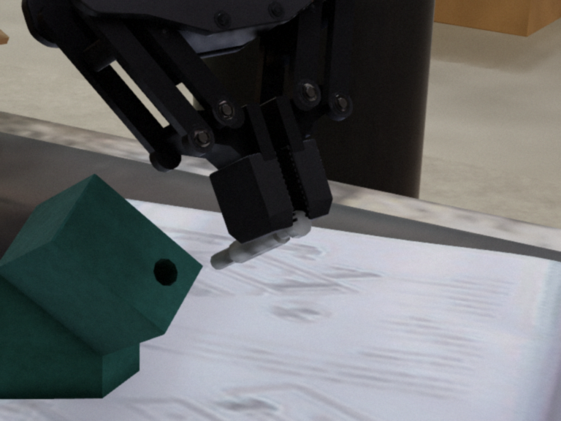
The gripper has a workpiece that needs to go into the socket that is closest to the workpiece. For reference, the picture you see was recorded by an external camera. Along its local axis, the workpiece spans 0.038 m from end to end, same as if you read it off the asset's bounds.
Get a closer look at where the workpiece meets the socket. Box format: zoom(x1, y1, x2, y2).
zoom(120, 160, 300, 340)
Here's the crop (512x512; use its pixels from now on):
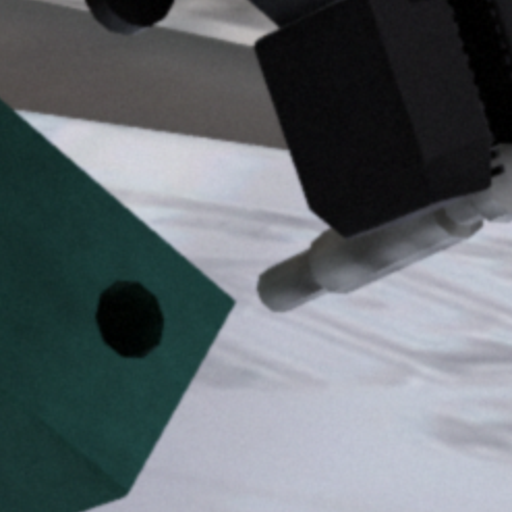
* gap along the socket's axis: 17.4 mm
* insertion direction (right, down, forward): [-0.59, 0.25, 0.77]
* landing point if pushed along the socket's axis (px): x=175, y=331

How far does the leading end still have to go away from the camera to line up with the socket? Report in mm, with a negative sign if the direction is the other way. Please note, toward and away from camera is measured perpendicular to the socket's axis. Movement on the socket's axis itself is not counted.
-4.3

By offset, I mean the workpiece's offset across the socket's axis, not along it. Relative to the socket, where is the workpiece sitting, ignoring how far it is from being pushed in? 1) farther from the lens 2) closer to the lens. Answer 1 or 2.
1
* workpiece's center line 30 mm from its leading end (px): x=461, y=203
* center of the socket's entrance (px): x=130, y=319
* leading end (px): x=276, y=290

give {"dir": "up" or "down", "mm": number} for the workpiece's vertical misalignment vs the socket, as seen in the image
{"dir": "down", "mm": 2.7}
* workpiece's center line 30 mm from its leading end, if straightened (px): x=469, y=211

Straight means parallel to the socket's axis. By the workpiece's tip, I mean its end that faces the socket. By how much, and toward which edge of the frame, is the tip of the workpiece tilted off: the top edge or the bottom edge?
2° toward the bottom edge
